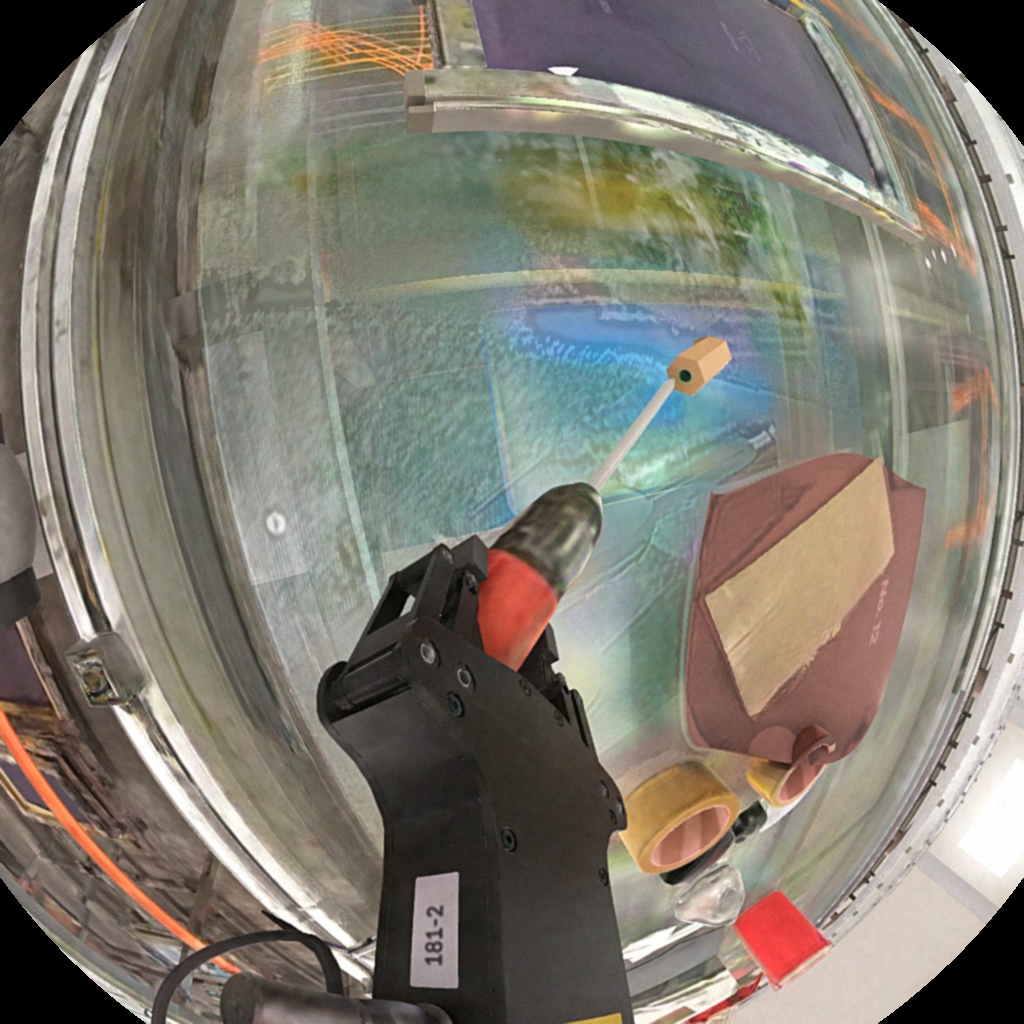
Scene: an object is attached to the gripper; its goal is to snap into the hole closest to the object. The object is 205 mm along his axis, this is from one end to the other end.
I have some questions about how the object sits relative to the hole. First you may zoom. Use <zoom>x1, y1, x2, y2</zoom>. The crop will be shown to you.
<zoom>610, 330, 710, 430</zoom>
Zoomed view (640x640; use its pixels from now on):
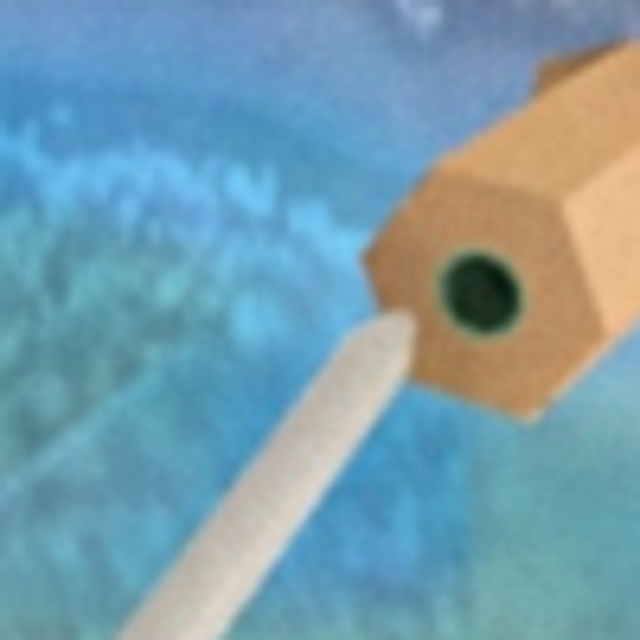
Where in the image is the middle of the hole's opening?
(481, 294)
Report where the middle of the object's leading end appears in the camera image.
(404, 318)
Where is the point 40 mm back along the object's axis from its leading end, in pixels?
(216, 579)
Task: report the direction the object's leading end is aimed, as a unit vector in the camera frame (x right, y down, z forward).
[0.59, -0.68, 0.45]
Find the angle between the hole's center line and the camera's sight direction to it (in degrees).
27°
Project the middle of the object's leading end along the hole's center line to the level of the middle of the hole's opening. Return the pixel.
(414, 310)
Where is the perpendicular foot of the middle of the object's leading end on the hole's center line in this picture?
(471, 302)
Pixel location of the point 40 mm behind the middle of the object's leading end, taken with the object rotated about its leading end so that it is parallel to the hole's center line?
(194, 473)
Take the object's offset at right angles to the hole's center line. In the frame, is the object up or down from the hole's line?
It's down from the line in the frame.
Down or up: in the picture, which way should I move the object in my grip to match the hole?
up
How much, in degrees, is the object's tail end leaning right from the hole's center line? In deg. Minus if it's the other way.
4
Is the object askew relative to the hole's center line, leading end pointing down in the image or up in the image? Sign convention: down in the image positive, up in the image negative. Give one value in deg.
-12
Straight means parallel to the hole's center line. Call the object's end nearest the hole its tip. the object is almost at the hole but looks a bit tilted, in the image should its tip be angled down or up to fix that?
its tip should be angled down.
